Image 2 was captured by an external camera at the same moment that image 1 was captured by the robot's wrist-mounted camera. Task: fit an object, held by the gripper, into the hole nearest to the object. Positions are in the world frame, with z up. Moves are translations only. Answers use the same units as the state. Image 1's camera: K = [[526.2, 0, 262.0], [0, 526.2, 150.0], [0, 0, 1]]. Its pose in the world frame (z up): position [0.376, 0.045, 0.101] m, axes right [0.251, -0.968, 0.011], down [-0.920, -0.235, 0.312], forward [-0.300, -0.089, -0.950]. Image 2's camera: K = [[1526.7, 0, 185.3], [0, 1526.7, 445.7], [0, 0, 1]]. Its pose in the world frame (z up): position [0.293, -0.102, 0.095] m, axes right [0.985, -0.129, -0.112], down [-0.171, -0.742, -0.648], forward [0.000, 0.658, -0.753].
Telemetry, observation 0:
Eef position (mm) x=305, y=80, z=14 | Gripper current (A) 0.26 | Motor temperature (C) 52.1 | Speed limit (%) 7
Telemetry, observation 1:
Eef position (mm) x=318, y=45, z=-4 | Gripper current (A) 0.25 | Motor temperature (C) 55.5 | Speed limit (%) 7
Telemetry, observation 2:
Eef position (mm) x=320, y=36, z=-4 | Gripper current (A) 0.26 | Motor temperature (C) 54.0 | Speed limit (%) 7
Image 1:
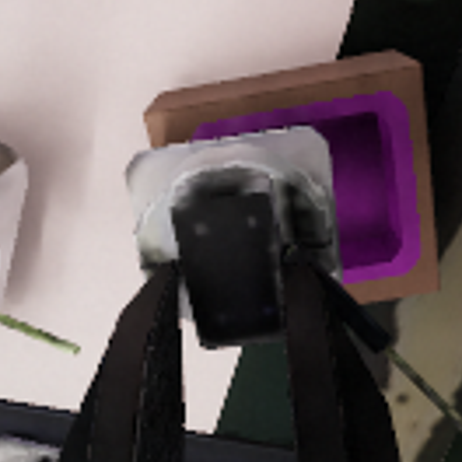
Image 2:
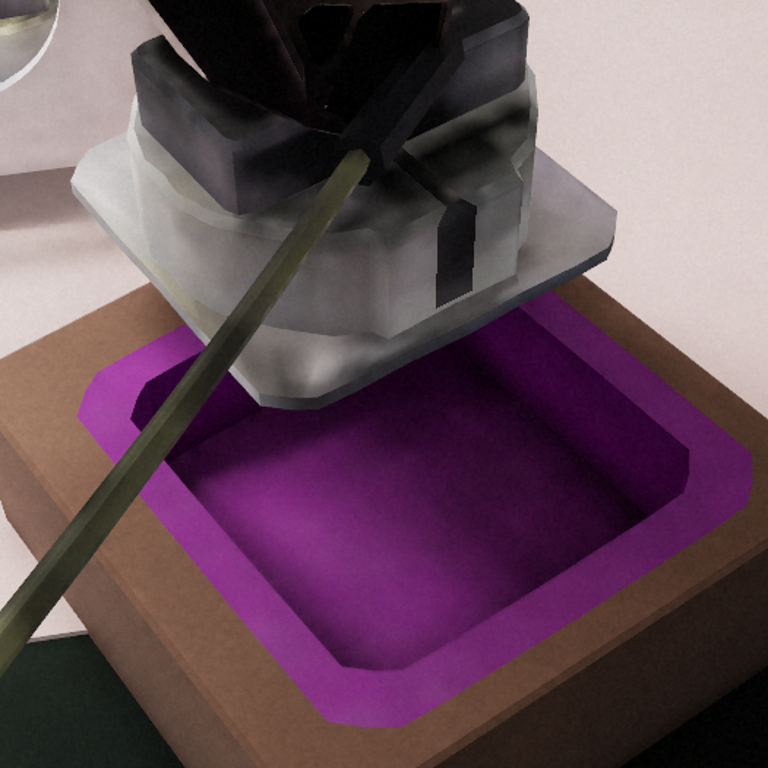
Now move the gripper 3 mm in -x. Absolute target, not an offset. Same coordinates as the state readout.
x=317, y=36, z=-4
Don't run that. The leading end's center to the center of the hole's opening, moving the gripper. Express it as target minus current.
x=3, y=-20, z=-17
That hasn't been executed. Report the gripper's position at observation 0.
x=305, y=80, z=14
